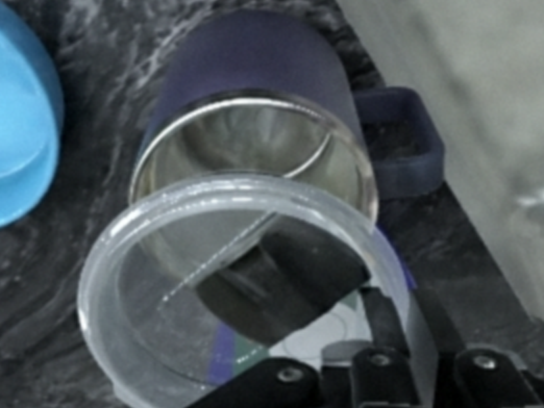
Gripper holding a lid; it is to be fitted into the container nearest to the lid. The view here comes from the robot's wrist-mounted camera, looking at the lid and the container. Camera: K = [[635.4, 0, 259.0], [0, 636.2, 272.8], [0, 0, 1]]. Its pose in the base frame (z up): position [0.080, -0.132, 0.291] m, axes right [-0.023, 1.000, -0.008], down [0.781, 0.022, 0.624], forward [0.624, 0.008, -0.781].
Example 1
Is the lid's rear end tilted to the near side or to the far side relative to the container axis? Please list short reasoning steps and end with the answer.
If it were straight, the lid would be seen about 40° from end-on
It's seen about 38° from end-on
Its rear end leans 40 - 38 = 2° to the near side, so its leading end points to the far side
Final answer: near side
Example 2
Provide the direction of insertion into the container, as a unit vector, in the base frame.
[0.00, 0.00, -1.00]
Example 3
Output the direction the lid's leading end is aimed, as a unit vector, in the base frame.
[0.03, 0.00, -1.00]
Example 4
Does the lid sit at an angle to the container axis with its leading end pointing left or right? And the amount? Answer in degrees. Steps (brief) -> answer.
Leading end at [245, 289]
10 mm back along its center line: [244, 312]
If it were straight, that would be at [244, 313]
The difference has a component of 0.1 px left
At about 3.62 px/mm, that's 0.1 / 3.62 = 0.0 mm
Its rear end leans asin(0.0 / 10) = 0° that way
Final answer: 0 degrees
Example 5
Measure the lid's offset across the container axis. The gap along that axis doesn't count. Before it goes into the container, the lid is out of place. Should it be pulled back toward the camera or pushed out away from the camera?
Pushed out
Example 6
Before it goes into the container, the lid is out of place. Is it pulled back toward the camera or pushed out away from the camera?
Pulled back
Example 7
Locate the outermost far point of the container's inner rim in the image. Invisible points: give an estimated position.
[249, 303]
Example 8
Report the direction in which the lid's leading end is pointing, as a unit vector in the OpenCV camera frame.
[0.01, -0.60, 0.80]
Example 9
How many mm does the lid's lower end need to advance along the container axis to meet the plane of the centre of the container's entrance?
51.6 mm
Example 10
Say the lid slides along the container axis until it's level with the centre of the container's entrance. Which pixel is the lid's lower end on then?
[248, 195]
